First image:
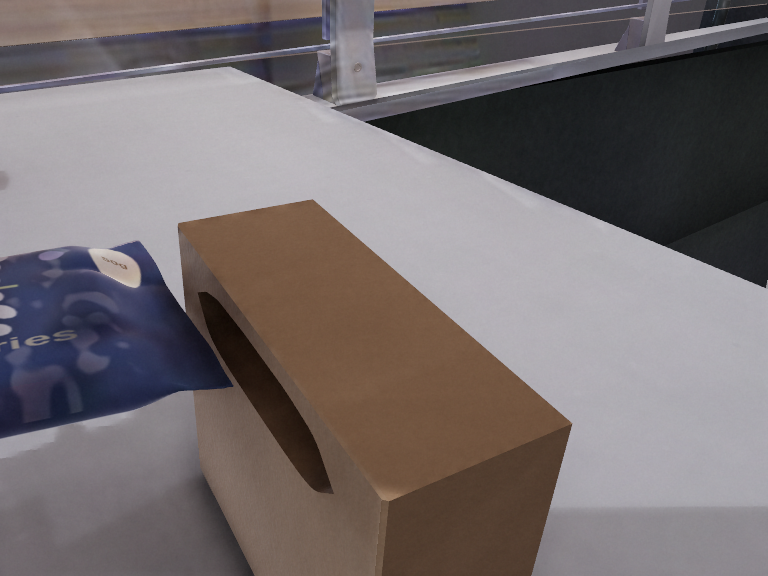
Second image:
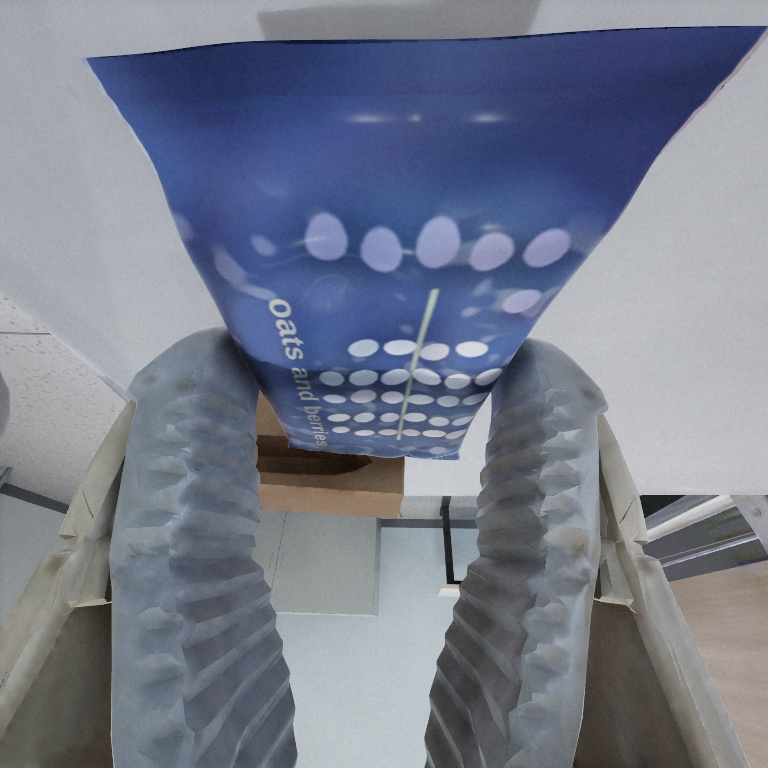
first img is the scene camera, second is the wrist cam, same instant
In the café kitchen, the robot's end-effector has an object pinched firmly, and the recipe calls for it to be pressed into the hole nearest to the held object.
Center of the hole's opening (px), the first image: (254, 378)
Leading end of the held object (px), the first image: (182, 302)
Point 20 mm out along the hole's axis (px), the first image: (152, 408)
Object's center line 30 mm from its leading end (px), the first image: (39, 325)
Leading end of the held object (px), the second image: (373, 454)
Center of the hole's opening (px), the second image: (287, 454)
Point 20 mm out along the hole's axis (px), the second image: (277, 431)
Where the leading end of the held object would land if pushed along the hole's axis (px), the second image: (373, 458)
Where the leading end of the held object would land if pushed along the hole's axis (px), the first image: (197, 299)
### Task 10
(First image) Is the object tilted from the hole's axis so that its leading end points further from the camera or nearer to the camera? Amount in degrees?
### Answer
Further, 3°
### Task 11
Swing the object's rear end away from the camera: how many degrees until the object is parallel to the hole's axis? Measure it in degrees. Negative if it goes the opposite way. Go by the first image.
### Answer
3
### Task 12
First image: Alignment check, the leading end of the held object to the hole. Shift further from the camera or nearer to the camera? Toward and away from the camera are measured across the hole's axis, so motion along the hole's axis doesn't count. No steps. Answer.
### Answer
Nearer
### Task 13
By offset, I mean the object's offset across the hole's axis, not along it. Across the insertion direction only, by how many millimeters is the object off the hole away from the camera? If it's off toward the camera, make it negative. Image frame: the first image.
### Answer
+28 mm
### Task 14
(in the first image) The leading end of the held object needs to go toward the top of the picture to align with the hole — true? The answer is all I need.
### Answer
No
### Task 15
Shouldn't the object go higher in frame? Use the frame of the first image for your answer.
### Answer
No
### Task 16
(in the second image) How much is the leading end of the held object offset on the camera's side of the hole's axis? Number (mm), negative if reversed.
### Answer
9
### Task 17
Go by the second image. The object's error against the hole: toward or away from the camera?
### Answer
Toward
